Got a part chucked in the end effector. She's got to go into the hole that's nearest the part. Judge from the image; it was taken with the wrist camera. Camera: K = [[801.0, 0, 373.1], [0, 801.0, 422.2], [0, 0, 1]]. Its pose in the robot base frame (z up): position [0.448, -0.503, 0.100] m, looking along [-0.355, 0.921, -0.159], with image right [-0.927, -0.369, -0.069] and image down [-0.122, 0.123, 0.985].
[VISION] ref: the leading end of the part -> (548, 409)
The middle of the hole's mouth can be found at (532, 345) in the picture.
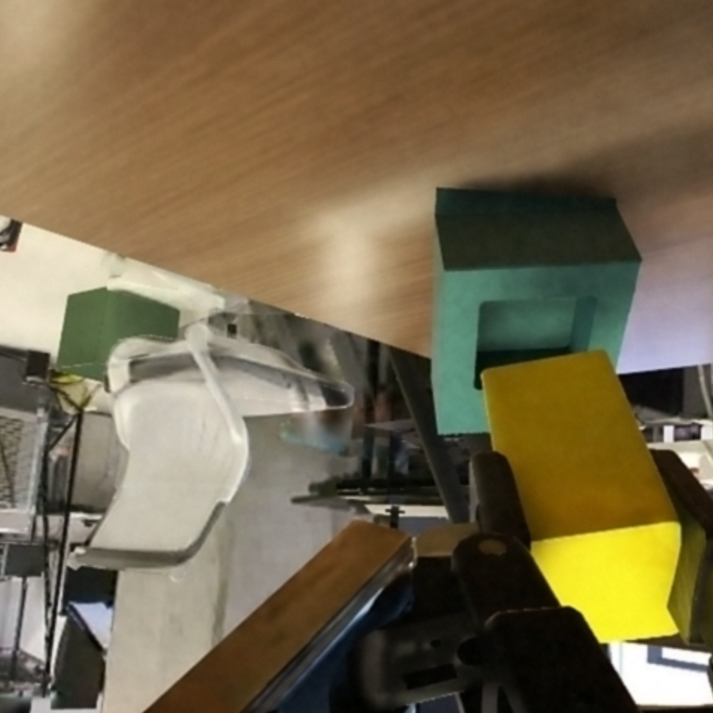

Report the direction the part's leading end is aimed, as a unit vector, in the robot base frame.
[-0.24, 0.68, -0.70]

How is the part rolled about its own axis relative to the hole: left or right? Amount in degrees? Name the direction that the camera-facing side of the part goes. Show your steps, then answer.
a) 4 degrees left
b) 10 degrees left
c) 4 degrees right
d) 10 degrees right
Across its leading end, its midline runs from (488, 419) to (610, 399)
Matched to the hole, that would run from (487, 410) to (609, 408)
So it's rolled about 10° left
So: b

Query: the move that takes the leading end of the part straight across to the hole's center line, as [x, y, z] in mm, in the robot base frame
[-3.4, 2.6, 2.5]

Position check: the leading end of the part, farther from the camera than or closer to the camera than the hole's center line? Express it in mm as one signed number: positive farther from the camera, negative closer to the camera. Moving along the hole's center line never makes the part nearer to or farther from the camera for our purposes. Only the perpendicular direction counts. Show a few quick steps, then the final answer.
Leading end at (548, 409), hole at (532, 345)
Gap along the axis ≈ 30.2 mm
Pushed straight in, it lands at (527, 332)
Its miss has a component of 13.9 px closer to the camera
Scale that way ≈ 2.81 px/mm
Offset = 13.9 / 2.81 = 4.9 mm
So: -4.9

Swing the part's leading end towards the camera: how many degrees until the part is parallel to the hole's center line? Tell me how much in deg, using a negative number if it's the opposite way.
10

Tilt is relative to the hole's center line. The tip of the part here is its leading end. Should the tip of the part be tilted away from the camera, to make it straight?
No

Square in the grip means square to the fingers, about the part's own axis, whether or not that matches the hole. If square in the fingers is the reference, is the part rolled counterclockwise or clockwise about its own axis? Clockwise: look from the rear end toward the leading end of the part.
Counterclockwise

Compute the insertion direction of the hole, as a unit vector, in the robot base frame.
[-0.14, 0.58, -0.80]

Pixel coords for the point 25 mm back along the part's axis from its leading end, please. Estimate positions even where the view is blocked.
(566, 474)

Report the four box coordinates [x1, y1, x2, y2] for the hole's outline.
[473, 295, 598, 390]

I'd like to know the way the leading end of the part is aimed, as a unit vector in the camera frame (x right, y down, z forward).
[0.02, -0.57, 0.82]

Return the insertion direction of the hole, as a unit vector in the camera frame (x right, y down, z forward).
[-0.03, -0.70, 0.71]

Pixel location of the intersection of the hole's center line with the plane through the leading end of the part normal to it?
(554, 423)
